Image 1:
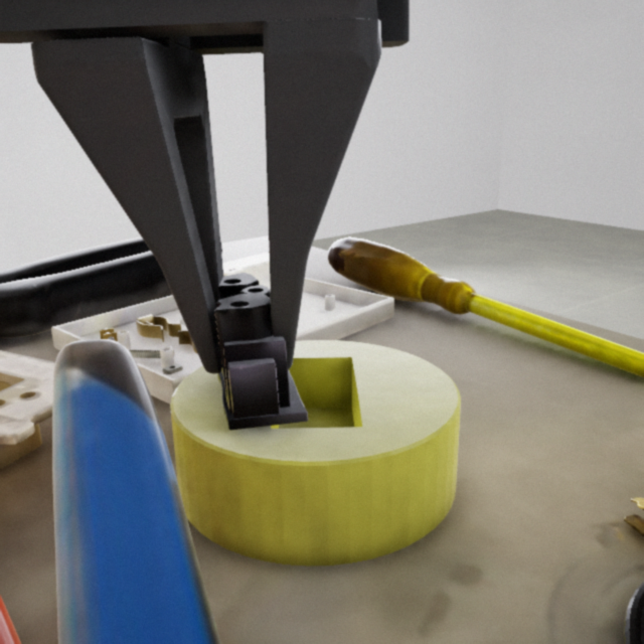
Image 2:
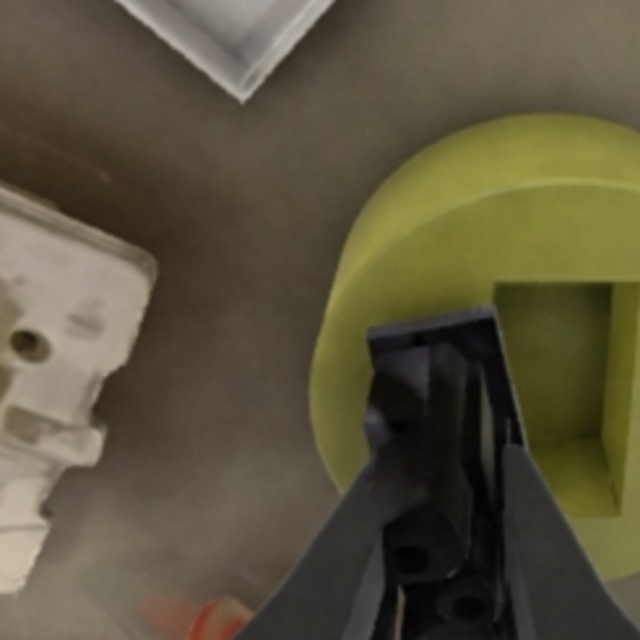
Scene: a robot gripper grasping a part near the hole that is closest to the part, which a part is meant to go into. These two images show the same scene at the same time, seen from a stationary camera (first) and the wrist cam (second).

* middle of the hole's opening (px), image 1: x=315, y=388
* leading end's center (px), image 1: x=257, y=389
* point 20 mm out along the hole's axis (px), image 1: x=314, y=315
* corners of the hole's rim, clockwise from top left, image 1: x=278, y=358, x=352, y=357, x=362, y=426, x=268, y=428
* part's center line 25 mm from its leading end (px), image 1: x=252, y=296
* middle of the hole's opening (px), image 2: x=559, y=407
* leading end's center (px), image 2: x=459, y=427
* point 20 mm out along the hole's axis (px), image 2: x=581, y=524
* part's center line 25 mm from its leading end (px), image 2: x=460, y=590
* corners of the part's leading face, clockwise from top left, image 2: x=364, y=326, x=495, y=302, x=543, y=517, x=426, y=537
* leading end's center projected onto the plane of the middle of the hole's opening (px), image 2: x=459, y=421
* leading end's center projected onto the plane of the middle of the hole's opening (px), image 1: x=257, y=393
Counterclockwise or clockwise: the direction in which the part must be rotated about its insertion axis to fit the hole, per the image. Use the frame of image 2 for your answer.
clockwise
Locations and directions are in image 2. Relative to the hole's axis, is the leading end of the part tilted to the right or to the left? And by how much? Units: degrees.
0°
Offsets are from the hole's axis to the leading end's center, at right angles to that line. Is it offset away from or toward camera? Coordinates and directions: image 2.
Away
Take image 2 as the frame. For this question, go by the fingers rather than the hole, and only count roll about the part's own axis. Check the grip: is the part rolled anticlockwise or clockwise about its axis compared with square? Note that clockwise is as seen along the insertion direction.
anticlockwise
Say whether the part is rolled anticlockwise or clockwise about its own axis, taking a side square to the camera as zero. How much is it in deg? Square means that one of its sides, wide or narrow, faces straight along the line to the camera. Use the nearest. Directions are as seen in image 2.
anticlockwise, 11°
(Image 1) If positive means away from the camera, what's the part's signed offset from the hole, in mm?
-1.6 mm
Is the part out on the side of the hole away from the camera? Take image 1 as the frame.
No
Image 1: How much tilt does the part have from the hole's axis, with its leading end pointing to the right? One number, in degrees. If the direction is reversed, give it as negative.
0
